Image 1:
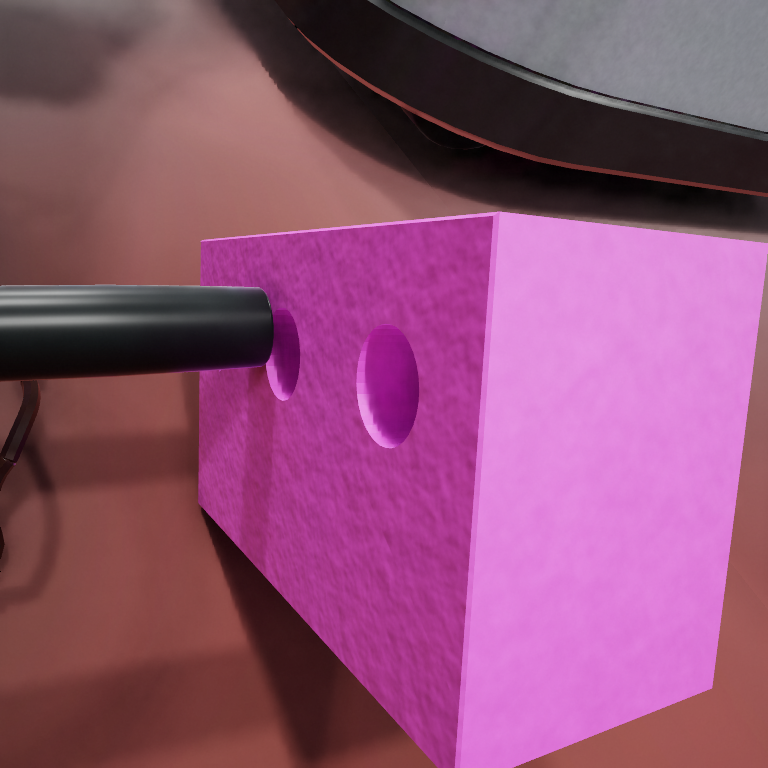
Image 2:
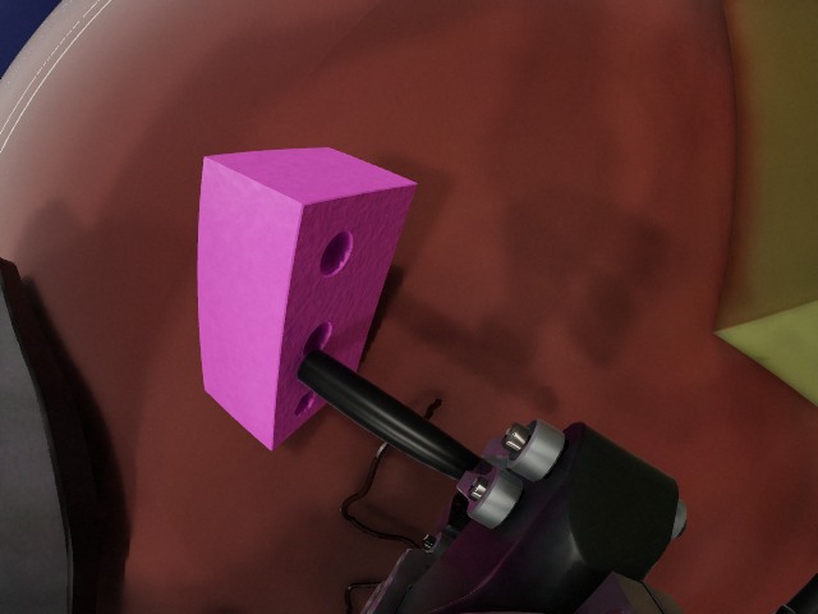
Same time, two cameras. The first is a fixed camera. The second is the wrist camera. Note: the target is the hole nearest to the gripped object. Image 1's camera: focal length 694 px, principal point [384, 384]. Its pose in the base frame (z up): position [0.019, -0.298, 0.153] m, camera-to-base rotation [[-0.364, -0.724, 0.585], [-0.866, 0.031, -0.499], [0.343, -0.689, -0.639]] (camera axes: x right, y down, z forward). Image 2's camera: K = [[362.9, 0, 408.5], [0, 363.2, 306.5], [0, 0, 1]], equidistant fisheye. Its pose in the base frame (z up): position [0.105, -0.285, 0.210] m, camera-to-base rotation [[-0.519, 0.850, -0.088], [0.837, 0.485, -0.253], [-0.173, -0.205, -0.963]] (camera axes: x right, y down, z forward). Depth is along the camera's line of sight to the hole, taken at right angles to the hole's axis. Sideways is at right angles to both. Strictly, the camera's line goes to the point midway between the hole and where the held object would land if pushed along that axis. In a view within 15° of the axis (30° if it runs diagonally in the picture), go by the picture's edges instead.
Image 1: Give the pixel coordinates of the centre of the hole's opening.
[281, 354]

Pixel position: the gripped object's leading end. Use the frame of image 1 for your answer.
[262, 327]

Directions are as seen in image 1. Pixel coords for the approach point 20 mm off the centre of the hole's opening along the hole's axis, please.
[196, 355]

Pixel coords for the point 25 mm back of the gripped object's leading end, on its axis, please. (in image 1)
[157, 329]

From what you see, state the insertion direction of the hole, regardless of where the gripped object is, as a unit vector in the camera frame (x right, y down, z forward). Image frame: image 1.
[0.87, -0.03, 0.50]

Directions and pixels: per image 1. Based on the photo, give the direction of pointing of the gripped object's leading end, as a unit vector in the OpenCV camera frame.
[0.89, -0.06, 0.46]

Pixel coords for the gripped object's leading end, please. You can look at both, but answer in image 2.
[308, 363]

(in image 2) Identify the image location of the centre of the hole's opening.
[317, 341]

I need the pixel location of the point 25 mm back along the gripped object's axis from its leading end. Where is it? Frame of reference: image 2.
[348, 391]

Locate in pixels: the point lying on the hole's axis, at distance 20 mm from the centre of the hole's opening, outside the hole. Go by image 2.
[349, 362]

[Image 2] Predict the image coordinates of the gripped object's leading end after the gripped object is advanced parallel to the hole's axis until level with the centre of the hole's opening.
[307, 363]

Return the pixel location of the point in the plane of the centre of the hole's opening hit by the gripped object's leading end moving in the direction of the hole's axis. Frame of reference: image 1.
[264, 327]

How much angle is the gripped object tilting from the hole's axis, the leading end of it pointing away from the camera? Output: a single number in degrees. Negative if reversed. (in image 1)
-2.6

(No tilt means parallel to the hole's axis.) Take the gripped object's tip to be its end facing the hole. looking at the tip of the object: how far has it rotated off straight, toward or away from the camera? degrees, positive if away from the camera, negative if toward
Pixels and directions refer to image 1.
-2.6°

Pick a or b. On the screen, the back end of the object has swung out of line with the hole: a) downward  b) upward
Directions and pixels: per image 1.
a

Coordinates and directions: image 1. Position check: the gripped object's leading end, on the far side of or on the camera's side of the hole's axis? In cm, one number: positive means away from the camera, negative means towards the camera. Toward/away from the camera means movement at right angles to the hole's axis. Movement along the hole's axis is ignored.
1.1

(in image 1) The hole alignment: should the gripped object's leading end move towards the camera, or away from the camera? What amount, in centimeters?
1.1 cm towards

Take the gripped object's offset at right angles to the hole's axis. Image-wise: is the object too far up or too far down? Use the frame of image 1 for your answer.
Too far up

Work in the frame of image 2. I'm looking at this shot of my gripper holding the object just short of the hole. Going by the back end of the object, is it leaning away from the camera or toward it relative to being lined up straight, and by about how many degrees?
Away from the camera, 3.2°
